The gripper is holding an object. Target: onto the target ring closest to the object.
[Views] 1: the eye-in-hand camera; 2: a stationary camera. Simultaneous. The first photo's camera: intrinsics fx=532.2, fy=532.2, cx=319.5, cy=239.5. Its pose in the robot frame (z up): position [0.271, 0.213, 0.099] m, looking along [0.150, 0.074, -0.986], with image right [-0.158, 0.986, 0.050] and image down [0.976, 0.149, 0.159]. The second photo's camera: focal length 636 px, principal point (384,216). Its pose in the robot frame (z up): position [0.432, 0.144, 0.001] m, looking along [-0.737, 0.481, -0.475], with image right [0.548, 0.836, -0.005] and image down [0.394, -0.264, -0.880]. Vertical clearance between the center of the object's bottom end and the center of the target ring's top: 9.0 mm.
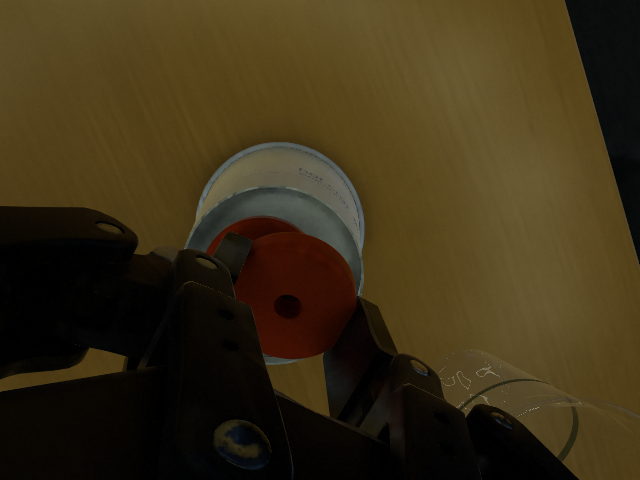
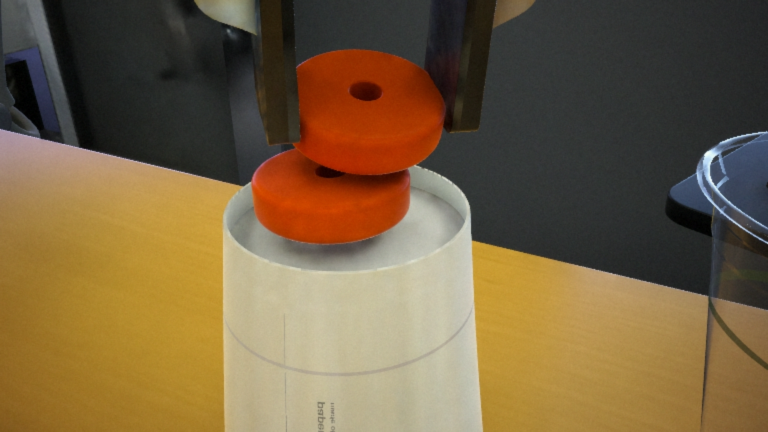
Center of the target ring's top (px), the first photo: (261,279)
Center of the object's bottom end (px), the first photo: (291,288)
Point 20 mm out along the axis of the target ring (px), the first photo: (256,296)
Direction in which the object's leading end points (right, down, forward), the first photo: [0.07, -0.44, 0.90]
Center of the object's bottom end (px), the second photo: (362,125)
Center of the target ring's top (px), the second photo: (331,170)
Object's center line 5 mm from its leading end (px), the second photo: (364,108)
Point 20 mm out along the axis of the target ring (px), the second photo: (327,87)
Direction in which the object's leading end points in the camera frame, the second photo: [-0.10, 0.70, 0.71]
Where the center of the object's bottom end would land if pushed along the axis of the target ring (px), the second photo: (363,160)
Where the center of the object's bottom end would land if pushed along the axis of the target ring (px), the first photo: (291,281)
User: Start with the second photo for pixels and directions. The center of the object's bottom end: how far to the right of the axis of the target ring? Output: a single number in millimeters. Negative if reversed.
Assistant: 7.7
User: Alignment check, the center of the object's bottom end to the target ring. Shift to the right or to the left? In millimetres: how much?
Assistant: Left, 7.7 mm
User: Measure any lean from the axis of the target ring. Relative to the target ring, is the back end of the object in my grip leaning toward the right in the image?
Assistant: Yes
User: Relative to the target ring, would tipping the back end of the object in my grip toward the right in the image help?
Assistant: No
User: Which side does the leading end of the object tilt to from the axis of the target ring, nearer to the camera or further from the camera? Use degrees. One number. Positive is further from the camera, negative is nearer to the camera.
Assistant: 17.3
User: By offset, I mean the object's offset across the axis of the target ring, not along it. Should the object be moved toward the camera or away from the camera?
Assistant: toward the camera
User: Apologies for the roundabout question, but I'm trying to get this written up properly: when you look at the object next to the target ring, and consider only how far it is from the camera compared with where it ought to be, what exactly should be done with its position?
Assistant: Move it closer to the camera
